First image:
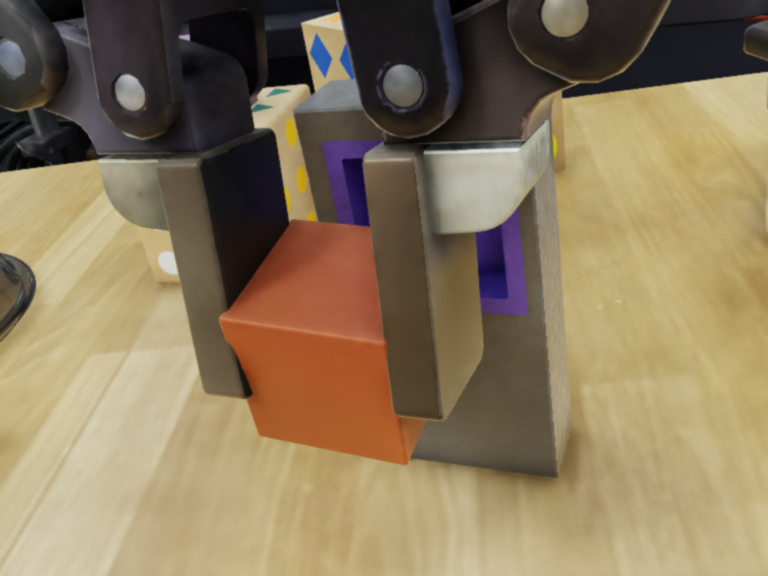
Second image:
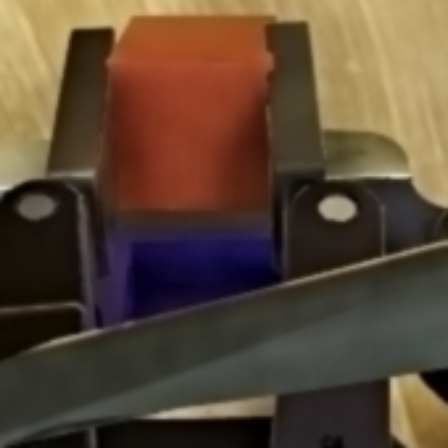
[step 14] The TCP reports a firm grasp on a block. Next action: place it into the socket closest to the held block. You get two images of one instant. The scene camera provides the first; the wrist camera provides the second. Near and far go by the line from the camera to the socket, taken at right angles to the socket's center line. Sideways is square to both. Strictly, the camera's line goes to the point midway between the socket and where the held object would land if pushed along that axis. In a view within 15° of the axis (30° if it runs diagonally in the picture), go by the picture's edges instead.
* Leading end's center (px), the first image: [374, 286]
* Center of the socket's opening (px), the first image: [425, 229]
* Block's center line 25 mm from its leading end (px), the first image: [315, 394]
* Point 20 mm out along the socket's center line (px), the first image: [389, 281]
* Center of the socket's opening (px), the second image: [206, 288]
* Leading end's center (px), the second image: [201, 178]
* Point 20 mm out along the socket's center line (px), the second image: [202, 199]
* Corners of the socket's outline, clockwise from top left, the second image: [130, 242], [282, 238], [291, 339], [120, 343]
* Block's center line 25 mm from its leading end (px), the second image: [196, 37]
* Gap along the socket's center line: 26.1 mm
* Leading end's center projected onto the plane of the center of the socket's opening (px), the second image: [206, 297]
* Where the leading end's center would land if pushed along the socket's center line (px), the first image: [423, 217]
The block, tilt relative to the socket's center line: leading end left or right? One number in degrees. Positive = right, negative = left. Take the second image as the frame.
-0.6
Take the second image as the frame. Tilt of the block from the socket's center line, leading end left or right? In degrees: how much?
Left, 0.6°
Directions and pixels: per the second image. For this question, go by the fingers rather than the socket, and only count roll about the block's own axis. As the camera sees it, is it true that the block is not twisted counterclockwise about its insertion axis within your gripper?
Yes
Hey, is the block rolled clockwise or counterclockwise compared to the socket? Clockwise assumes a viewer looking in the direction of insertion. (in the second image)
Clockwise
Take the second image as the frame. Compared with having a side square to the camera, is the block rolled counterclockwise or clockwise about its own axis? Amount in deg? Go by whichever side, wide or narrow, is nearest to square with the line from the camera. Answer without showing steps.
Clockwise, 6.5°
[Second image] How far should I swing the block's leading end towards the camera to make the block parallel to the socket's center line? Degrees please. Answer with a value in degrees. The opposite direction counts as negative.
-8.0
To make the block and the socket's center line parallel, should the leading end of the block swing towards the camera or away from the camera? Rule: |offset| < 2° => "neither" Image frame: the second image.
Away
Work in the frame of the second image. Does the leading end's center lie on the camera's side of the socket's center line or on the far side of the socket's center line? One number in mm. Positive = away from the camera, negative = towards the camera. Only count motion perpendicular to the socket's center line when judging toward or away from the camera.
-2.6
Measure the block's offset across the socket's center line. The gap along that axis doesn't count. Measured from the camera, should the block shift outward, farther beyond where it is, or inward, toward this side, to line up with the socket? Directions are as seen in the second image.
Outward
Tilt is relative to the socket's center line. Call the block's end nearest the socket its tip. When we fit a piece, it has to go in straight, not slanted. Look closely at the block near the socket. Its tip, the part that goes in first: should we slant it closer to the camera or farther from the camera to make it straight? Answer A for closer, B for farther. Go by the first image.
B
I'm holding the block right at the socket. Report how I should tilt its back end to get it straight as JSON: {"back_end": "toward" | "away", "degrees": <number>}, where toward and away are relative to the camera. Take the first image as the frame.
{"back_end": "toward", "degrees": 6.4}
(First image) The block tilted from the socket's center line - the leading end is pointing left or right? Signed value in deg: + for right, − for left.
-4.7
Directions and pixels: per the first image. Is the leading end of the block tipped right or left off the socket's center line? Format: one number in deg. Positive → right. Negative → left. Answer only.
-4.7
